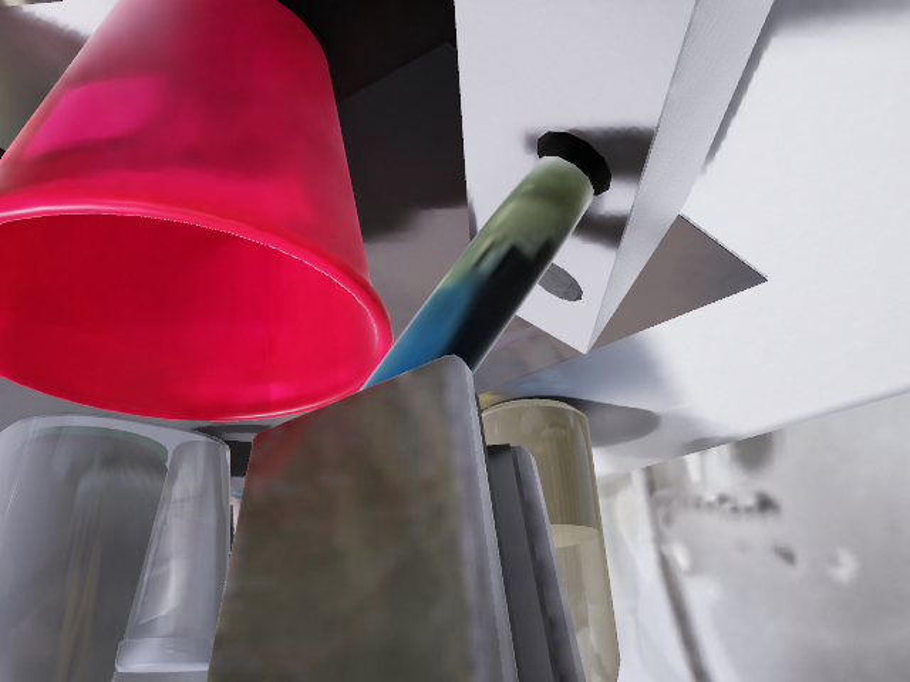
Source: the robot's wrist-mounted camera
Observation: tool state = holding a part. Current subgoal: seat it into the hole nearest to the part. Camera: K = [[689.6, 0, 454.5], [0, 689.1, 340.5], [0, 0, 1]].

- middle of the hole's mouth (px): (573, 164)
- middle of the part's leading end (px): (564, 180)
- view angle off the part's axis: 56°
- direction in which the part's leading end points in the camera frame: [0.56, -0.77, 0.31]
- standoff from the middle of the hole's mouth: 6.7 mm
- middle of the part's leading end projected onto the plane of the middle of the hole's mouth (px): (588, 148)
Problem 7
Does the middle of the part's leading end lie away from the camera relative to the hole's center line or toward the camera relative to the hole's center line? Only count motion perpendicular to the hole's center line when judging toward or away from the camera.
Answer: toward
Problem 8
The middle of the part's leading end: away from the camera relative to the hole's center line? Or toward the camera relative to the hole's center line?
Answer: toward
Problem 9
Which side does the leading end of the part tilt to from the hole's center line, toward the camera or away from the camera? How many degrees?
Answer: away, 1°
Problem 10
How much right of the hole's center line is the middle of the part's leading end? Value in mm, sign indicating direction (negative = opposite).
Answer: 0.4
